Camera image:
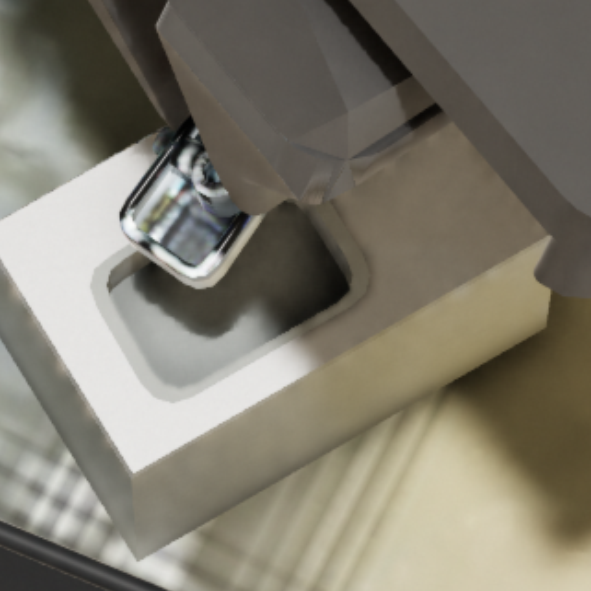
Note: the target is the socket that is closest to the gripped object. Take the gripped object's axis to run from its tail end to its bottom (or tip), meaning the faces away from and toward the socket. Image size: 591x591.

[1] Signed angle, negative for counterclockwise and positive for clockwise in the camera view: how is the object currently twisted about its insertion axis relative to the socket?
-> -23°

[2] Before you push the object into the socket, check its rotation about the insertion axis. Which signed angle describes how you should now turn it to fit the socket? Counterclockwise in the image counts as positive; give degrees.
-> -23°

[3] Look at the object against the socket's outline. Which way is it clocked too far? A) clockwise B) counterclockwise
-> B

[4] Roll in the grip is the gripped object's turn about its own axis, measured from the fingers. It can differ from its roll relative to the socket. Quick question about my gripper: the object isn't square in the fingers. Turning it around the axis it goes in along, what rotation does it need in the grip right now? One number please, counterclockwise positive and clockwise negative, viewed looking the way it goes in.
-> -16°

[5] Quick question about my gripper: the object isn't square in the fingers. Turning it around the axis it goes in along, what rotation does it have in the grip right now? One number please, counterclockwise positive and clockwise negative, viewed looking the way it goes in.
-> 16°

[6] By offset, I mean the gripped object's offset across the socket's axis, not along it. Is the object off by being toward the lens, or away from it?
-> Away from the lens, 1.8 mm.

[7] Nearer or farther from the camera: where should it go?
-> nearer

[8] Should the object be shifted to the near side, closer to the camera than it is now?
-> Yes

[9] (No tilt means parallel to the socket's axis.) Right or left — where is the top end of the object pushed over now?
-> It is pushed over to the left.

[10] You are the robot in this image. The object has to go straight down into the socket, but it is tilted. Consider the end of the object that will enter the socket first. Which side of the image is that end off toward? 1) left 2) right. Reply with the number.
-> 2

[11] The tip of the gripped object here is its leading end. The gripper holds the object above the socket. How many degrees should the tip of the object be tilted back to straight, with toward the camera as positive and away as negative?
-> +4°
